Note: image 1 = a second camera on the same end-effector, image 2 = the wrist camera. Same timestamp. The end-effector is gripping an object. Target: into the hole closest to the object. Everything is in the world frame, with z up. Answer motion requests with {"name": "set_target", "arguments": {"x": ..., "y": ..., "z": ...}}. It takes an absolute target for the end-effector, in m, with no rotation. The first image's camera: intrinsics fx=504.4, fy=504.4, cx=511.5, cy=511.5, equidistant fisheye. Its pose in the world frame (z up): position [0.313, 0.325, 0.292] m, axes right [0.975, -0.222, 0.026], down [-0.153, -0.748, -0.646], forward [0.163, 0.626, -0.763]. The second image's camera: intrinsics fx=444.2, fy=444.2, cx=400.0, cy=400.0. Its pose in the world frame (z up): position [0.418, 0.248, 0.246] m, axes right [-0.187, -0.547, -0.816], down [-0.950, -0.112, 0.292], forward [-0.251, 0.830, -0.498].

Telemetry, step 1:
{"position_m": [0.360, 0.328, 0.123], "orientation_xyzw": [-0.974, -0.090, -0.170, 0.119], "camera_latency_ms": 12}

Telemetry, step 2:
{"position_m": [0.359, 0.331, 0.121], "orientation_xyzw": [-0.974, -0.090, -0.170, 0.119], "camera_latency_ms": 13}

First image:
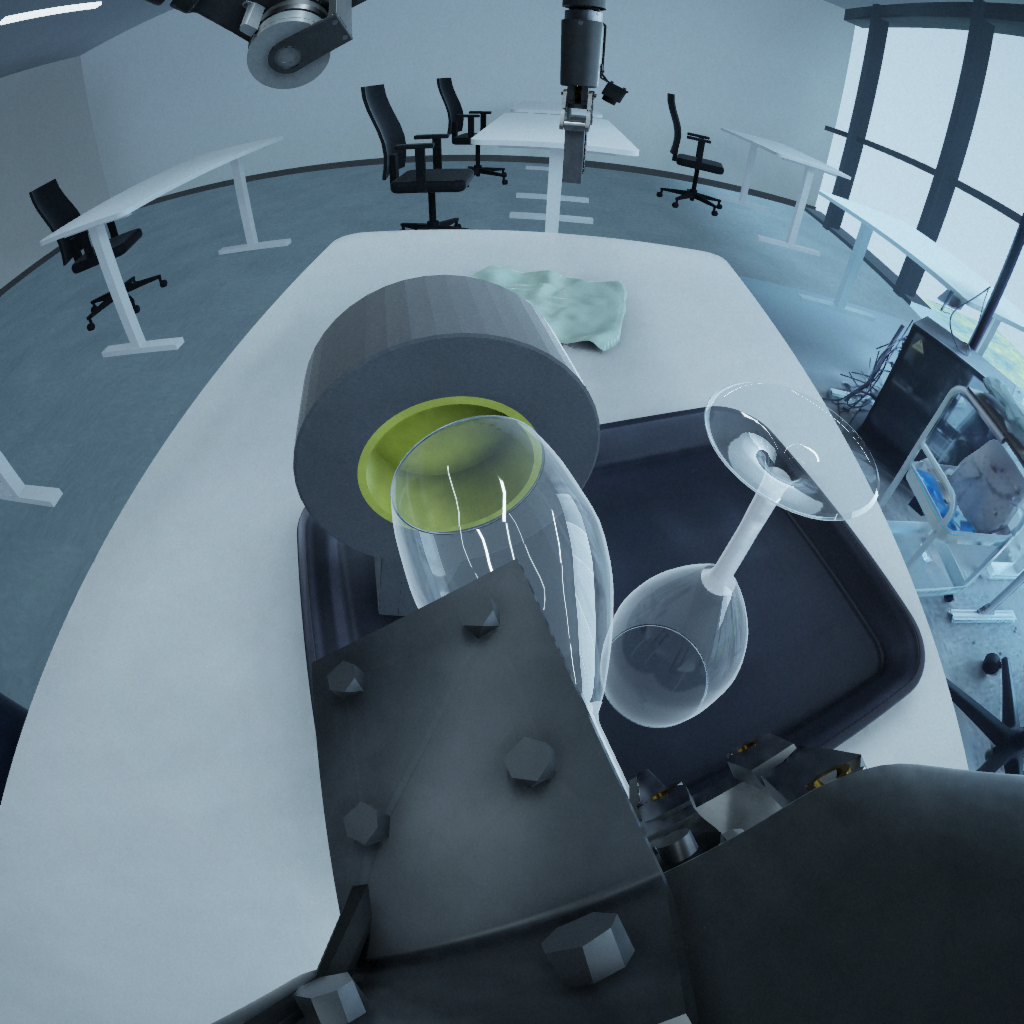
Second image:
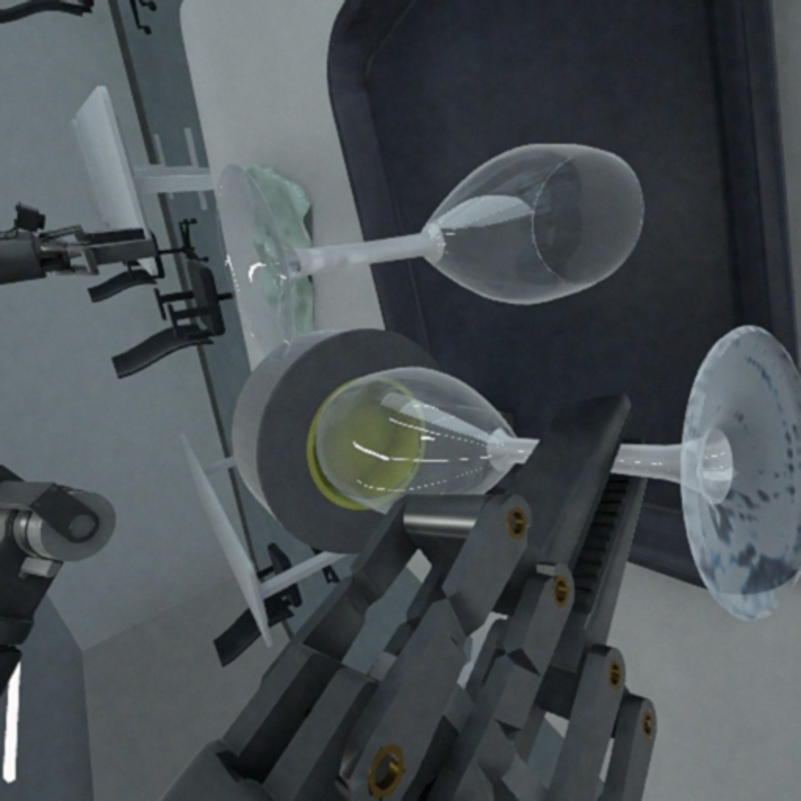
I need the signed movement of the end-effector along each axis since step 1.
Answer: [-0.001, 0.003, -0.002]
